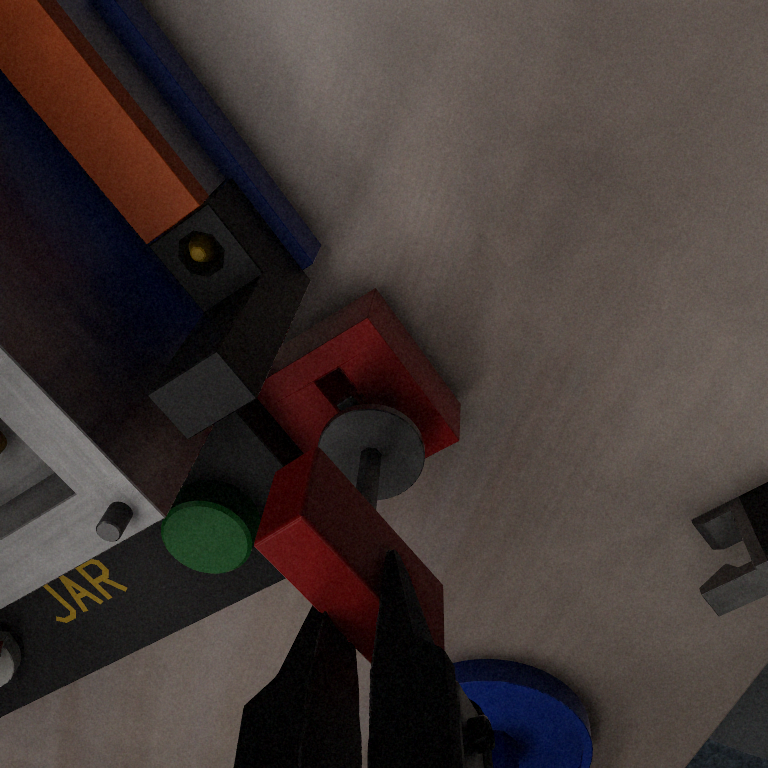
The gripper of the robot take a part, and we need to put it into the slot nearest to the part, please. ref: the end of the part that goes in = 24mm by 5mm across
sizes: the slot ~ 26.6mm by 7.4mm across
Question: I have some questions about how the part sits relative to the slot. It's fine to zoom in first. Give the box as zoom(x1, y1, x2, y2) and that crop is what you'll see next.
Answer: zoom(150, 360, 530, 740)
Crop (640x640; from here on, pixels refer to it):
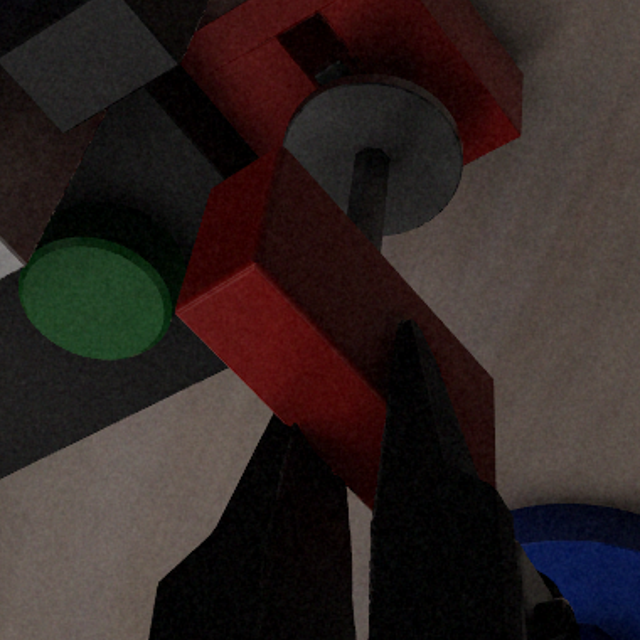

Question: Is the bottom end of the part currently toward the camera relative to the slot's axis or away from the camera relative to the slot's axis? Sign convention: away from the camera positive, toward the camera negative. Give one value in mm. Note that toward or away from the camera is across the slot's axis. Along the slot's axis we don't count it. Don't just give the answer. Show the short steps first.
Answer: Leading end at (378, 110), slot at (350, 89)
Gap along the axis ≈ 3.7 mm
Pushed straight in, it lands at (380, 97)
Its miss has a component of 0.7 px away from the camera
Scale that way ≈ 5.48 px/mm
Offset = 0.7 / 5.48 = 0.1 mm
Answer: 0.1

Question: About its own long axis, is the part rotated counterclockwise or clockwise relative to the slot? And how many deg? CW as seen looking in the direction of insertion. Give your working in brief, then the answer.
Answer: Across its leading end, its midline runs from (366, 117) to (389, 102)
Matched to the slot, that would run from (366, 116) to (390, 102)
So it's rolled about 2° counterclockwise
Answer: Counterclockwise, 2°

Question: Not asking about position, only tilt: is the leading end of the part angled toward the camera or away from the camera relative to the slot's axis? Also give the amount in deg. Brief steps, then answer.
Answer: Leading end at (378, 110)
50 mm back along its center line: (353, 317)
If it were straight, that would be at (333, 328)
The difference has a component of 14.6 px toward the camera
At about 6.34 px/mm, that's 14.6 / 6.34 = 2.3 mm
Its rear end leans asin(2.3 / 50) = 3° that way, so its leading end points away from the camera
Answer: Away, 3°

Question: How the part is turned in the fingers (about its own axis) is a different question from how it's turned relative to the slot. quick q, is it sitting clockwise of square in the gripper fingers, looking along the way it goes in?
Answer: no

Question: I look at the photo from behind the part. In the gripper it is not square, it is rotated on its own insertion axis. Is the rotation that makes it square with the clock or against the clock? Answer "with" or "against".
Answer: with

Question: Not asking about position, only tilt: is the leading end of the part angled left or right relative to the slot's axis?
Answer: Left

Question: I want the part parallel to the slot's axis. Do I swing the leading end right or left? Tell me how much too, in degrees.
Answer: Right, 2°
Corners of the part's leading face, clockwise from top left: (318, 62), (342, 46), (435, 156), (412, 170)
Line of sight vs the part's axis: 30°
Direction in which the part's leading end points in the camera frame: [0.05, -0.46, 0.89]
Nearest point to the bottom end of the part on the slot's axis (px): (347, 102)
